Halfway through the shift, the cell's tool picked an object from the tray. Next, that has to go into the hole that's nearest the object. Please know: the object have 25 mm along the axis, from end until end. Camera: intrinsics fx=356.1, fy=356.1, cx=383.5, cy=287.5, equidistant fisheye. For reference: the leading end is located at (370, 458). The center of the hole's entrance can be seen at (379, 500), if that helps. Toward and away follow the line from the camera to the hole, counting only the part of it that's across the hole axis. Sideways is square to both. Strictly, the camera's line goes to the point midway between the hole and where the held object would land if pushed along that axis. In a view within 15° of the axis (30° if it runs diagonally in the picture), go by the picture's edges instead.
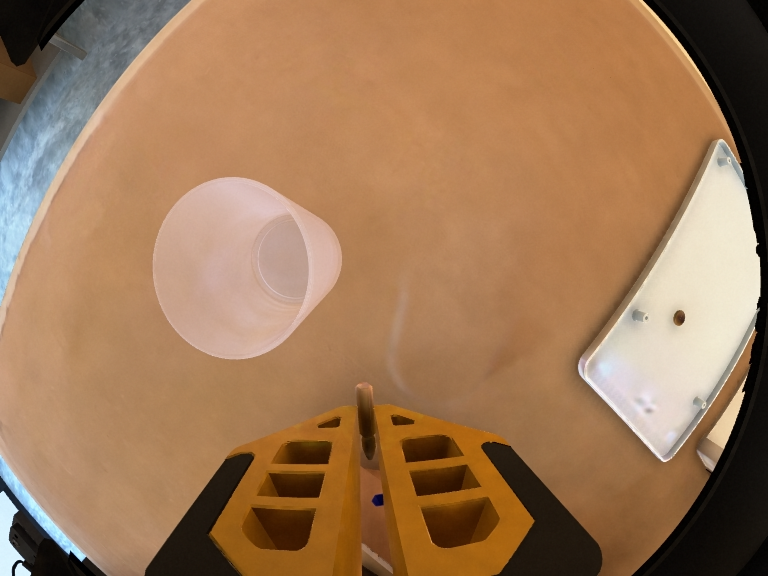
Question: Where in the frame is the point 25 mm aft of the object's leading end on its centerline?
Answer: (363, 385)
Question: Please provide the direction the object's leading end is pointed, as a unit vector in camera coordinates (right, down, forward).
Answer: [0.05, 0.97, 0.24]
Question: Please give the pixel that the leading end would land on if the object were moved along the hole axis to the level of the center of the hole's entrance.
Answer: (391, 505)
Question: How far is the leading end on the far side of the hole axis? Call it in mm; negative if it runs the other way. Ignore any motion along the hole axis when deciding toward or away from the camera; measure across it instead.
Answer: -4
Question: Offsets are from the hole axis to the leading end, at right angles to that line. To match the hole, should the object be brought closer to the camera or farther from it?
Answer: Farther
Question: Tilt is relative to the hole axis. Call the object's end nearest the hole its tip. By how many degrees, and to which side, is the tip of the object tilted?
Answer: 13° to the left
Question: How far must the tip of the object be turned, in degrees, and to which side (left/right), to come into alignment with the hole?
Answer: 13 degrees, right
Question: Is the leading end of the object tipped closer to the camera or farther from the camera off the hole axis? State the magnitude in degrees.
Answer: closer, 11°
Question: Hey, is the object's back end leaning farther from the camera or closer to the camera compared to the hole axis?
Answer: farther
